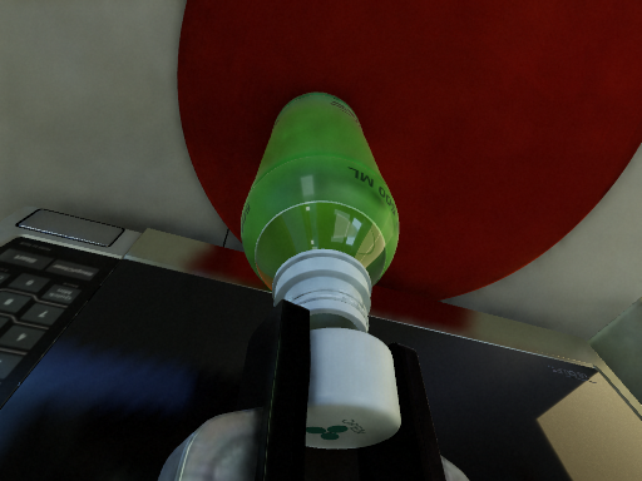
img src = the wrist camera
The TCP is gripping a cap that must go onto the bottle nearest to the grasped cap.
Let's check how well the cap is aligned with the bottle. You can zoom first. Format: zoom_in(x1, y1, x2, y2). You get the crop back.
zoom_in(220, 230, 450, 460)
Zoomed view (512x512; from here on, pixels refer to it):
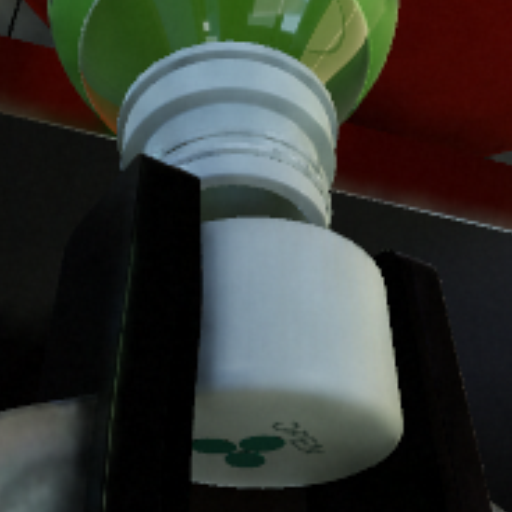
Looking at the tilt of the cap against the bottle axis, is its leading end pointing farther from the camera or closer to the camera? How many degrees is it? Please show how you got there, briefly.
If it were straight, the cap would be seen about 52° from end-on
It's seen about 62° from end-on
Its tail end leans 62 - 52 = 10° farther from the camera, so its leading end points closer to the camera
Answer: closer, 10 degrees
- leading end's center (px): [253, 283]
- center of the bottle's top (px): [230, 246]
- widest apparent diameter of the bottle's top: 200 px
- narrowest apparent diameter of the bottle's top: 136 px
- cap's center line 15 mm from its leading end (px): [255, 420]
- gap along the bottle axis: 5.9 mm
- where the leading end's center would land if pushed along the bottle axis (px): [251, 243]
